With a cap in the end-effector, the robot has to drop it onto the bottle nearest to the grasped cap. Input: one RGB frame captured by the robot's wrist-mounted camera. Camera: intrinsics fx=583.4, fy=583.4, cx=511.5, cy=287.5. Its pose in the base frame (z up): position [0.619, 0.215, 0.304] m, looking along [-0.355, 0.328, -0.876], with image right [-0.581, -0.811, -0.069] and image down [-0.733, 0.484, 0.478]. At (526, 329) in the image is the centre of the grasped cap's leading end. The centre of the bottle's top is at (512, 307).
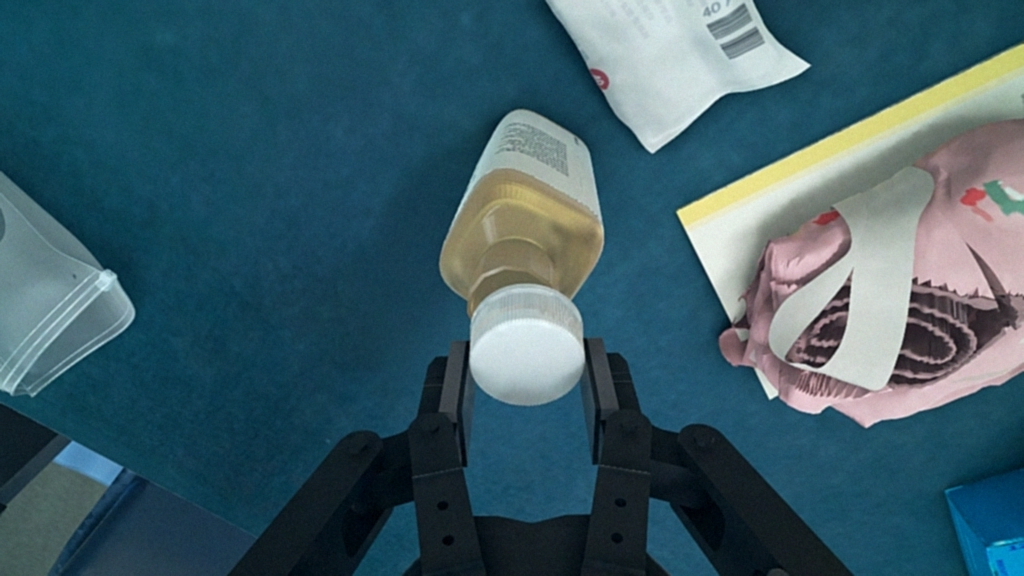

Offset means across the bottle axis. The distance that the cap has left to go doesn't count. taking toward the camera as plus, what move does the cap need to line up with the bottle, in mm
+4 mm
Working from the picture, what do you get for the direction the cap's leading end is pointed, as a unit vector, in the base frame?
[0.11, 0.00, -0.99]
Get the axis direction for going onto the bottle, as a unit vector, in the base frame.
[0.00, 0.00, -1.00]
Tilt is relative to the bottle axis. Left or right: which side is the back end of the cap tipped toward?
Right
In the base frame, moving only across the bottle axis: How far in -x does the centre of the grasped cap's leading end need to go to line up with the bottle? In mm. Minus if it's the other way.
-6
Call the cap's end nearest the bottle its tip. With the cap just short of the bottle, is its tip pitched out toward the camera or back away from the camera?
Out toward the camera
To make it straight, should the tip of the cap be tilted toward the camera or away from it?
The tip should be tilted 5° away from the camera.
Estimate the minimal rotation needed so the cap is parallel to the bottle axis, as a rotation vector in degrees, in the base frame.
[0, 6, 0]
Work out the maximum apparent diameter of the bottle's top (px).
92
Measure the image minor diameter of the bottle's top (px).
79
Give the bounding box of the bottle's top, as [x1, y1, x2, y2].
[466, 266, 558, 345]
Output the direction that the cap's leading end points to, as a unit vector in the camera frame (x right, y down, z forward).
[0.01, -0.56, 0.83]
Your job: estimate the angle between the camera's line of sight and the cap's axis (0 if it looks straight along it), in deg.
38
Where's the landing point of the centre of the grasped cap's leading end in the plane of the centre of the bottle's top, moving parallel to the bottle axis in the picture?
(527, 318)
